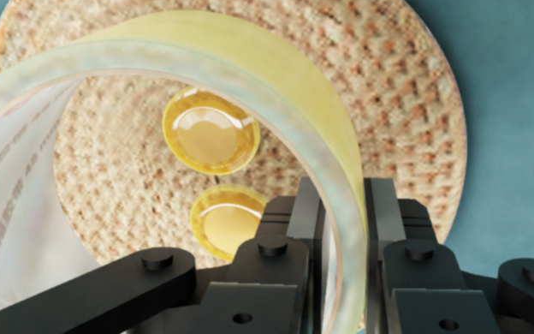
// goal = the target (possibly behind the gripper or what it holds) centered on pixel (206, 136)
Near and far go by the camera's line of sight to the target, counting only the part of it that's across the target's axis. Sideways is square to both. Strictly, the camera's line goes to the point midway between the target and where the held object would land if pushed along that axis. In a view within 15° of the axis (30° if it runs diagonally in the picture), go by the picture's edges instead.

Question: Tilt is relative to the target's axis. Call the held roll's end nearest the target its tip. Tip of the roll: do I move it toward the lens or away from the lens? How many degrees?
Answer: Toward the lens, 14°
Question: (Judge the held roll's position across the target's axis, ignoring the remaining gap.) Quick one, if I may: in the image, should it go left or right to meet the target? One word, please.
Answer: left
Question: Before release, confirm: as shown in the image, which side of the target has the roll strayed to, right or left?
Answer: Right
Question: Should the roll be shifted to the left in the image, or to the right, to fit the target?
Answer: It should be shifted to the left.
